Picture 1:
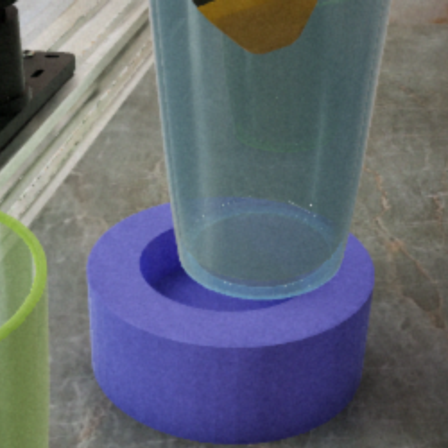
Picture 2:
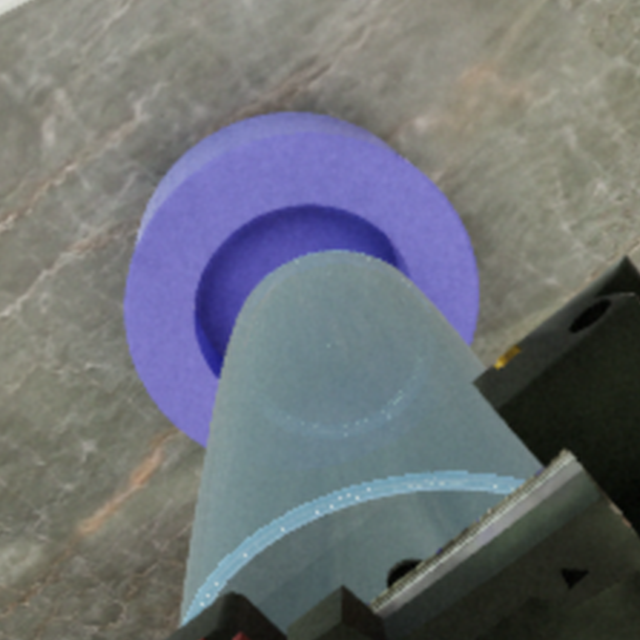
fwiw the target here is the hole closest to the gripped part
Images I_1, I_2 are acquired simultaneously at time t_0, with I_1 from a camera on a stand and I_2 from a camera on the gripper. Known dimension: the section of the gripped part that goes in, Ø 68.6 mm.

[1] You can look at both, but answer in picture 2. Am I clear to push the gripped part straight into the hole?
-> No. Tilt the gripped part's tail end 3° to the right, pivoting on its leading end. Move the gripped part 5 mm to the left and 12 mm nearer to the camera. Then guide it straight in.
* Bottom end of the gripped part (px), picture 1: (259, 253)
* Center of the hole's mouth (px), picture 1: (226, 262)
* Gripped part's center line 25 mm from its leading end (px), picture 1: (260, 200)
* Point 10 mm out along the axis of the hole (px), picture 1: (227, 240)
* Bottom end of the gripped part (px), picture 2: (333, 346)
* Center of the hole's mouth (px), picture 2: (306, 314)
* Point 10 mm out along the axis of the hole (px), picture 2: (310, 326)
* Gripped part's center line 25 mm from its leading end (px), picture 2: (342, 382)
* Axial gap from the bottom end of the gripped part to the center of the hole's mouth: 4 mm
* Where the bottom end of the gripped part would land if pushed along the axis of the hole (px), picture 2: (332, 341)
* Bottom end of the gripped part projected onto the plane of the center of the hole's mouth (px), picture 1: (258, 261)
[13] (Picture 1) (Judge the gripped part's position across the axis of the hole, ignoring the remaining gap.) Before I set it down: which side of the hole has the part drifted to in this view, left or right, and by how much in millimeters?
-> Right, 13 millimeters
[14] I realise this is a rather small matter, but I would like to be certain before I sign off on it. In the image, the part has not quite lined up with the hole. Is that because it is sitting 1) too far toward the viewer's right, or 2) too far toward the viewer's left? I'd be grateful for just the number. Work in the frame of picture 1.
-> 1
